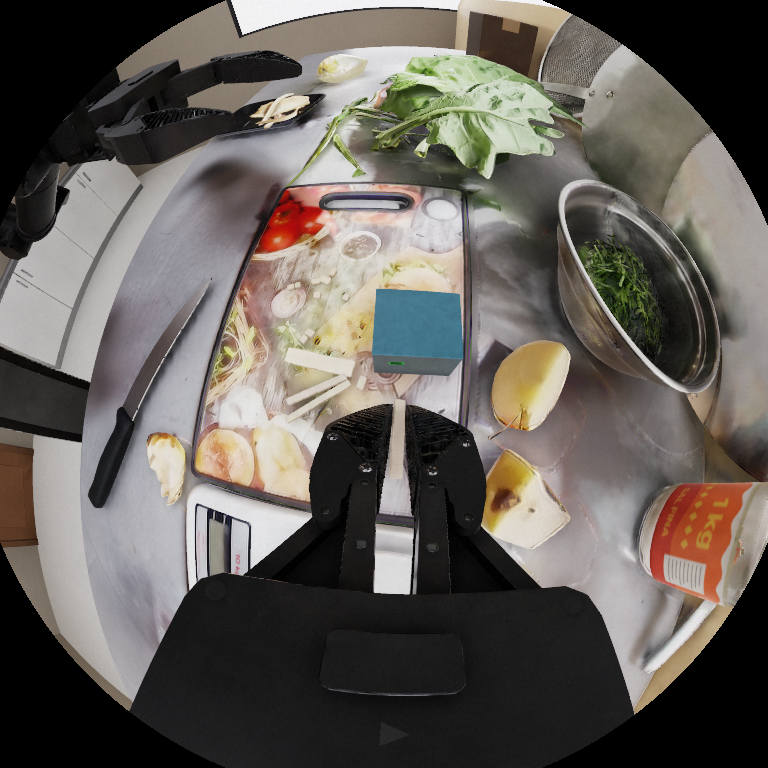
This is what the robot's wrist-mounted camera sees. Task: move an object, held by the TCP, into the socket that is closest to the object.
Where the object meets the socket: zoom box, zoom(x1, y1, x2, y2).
zoom(350, 330, 490, 470)
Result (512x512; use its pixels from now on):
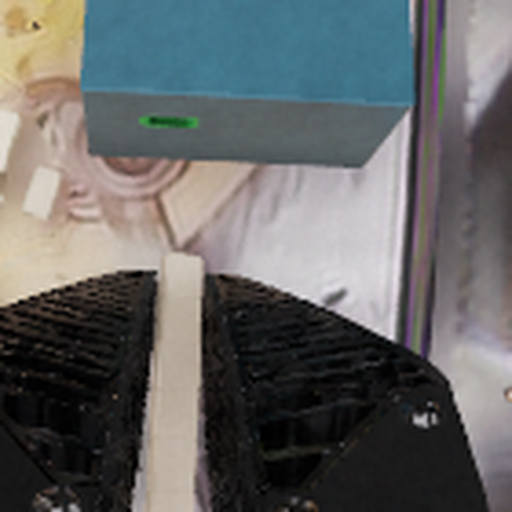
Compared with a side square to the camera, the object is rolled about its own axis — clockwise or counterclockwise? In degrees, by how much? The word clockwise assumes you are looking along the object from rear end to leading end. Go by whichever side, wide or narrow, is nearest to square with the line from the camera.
Unclear from this view: probably between 36° clockwise and 2° counterclockwise. A closer look or another angle would help.
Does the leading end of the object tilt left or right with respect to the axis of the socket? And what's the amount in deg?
0°
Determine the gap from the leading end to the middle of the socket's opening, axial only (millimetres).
23
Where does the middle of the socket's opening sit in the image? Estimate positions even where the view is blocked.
(169, 122)
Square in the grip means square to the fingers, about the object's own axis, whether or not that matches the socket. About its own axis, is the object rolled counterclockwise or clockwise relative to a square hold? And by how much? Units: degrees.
Unclear from this view: somewhere between 44° clockwise and 5° clockwise. A closer look or another angle would help.
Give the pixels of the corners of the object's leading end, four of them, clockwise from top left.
(158, 254), (168, 251), (204, 256), (194, 259)
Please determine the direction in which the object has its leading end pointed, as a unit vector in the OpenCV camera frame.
[0.06, -0.97, 0.25]
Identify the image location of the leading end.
(181, 255)
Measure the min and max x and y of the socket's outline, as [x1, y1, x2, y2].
[145, 117, 193, 127]
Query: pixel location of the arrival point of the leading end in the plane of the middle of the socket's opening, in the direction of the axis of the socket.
(186, 122)
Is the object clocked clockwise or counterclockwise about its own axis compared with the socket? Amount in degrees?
Hard to tell from this view: somewhere between 54° clockwise and 16° clockwise. A closer look or another angle would help.
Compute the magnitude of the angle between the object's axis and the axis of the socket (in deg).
1
